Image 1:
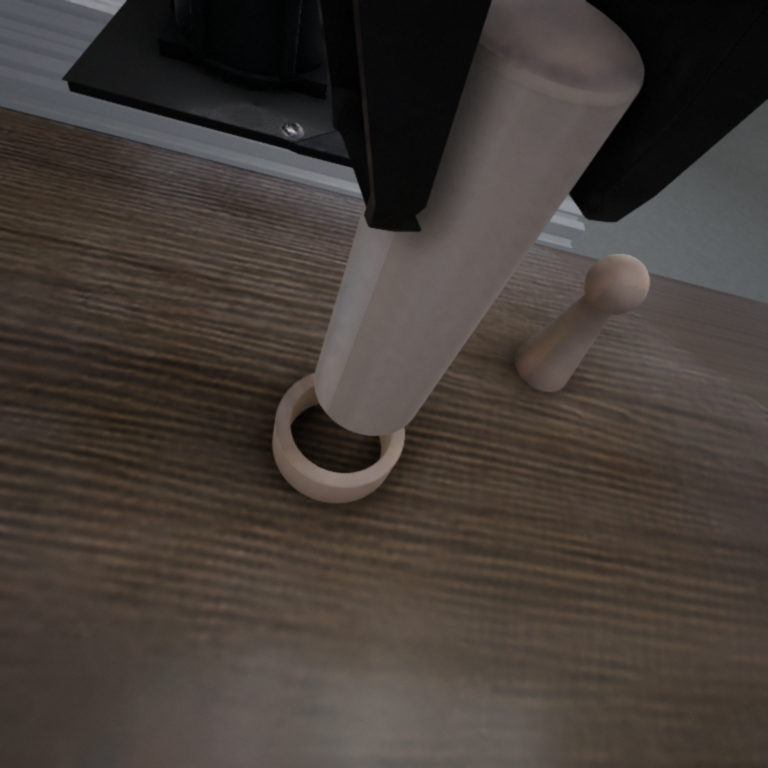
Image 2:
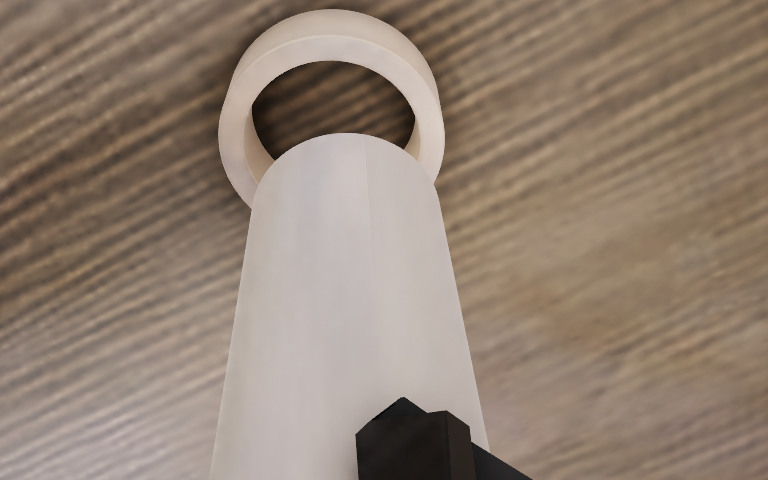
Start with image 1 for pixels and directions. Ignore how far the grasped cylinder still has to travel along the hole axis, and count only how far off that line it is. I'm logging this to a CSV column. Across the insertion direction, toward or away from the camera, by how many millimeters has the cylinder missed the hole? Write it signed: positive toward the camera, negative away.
0.8
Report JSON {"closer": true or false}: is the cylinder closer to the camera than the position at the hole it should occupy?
{"closer": true}
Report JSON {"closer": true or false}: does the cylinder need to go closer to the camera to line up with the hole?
{"closer": false}
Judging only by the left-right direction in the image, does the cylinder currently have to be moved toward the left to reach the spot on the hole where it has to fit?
Yes
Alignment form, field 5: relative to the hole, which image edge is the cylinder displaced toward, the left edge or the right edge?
Right edge
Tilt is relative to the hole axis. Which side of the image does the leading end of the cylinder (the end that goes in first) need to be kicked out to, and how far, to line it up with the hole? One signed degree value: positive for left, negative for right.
-2°
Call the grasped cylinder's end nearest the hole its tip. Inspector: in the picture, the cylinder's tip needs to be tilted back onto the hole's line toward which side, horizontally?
Right
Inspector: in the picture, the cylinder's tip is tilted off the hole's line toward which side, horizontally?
Left
